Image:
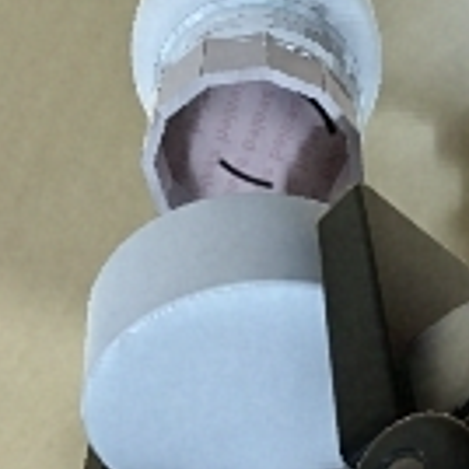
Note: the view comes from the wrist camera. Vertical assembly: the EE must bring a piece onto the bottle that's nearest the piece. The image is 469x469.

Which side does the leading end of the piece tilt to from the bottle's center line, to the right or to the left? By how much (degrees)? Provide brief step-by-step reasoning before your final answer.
Leading end at (253, 326)
10 mm back along its center line: (260, 378)
If it were straight, that would be at (253, 379)
The difference has a component of 7.0 px to the right
At about 7.64 px/mm, that's 7.0 / 7.64 = 0.9 mm
Its tail end leans asin(0.9 / 10) = 5° that way, so its leading end points to the left
Final answer: 5 degrees left
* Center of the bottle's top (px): (255, 175)
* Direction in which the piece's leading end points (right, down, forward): [-0.17, -0.73, 0.66]
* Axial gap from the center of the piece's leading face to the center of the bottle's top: 37.1 mm
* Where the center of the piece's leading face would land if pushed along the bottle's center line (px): (254, 175)
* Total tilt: 5 degrees
